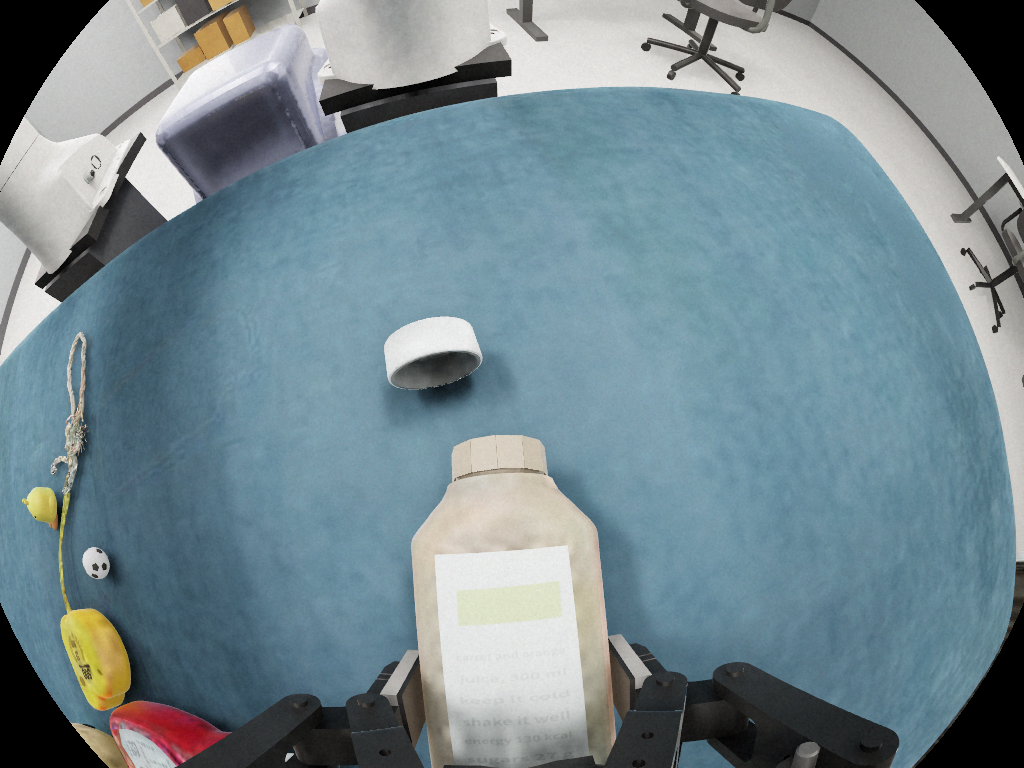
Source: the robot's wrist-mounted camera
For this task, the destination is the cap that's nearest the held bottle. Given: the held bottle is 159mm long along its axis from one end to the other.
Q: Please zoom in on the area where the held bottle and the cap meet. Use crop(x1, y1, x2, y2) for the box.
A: crop(190, 170, 780, 760)
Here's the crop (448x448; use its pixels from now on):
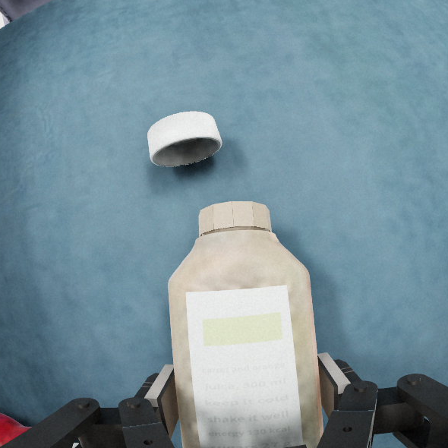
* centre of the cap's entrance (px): [186, 153]
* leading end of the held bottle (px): [233, 213]
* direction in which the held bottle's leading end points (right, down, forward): [-0.08, -0.88, 0.47]
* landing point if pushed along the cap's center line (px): [213, 140]
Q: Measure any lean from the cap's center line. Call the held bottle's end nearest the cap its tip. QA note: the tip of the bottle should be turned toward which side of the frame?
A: Left
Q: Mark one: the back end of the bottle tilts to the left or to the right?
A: left
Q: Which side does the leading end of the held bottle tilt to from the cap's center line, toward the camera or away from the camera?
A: away
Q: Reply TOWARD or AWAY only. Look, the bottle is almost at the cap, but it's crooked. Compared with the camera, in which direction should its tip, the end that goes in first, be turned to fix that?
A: TOWARD
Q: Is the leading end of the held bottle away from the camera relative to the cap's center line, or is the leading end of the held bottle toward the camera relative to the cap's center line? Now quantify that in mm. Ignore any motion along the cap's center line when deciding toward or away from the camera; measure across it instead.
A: toward, 8.0 mm
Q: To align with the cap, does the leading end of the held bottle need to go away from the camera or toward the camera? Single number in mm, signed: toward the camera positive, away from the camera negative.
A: -8.0
